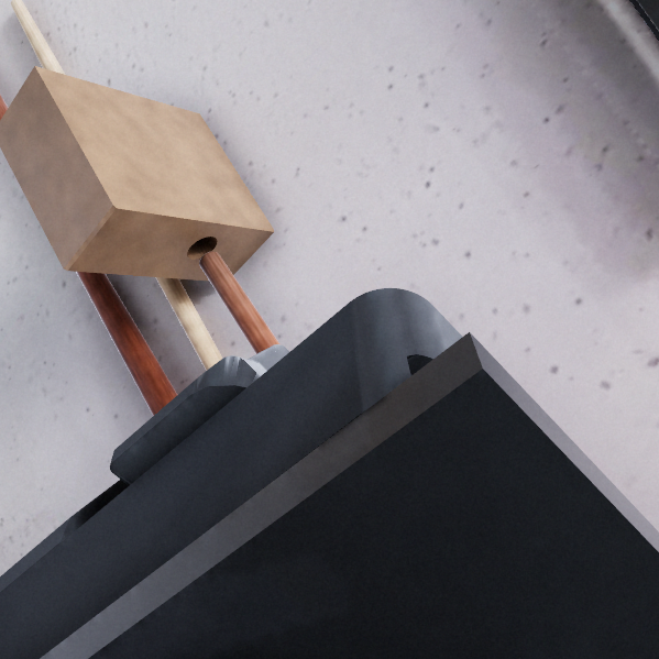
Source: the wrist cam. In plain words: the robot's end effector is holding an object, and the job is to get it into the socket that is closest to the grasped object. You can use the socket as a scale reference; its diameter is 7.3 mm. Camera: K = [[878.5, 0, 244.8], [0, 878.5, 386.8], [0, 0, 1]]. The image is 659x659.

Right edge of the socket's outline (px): [216, 239]
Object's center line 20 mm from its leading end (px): [256, 331]
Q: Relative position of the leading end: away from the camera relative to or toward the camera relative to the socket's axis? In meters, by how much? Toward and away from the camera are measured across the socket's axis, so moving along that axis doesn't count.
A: 0.000 m
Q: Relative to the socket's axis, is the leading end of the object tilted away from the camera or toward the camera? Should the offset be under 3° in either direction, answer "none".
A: Toward
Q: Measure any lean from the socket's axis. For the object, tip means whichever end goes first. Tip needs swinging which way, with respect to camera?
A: Away from the camera.
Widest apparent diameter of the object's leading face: 22 px
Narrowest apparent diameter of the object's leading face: 9 px
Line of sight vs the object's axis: 66.8°
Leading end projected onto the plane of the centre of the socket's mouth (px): [201, 247]
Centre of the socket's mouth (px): [202, 248]
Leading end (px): [207, 256]
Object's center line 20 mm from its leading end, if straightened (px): [251, 330]
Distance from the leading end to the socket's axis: 0.000 m
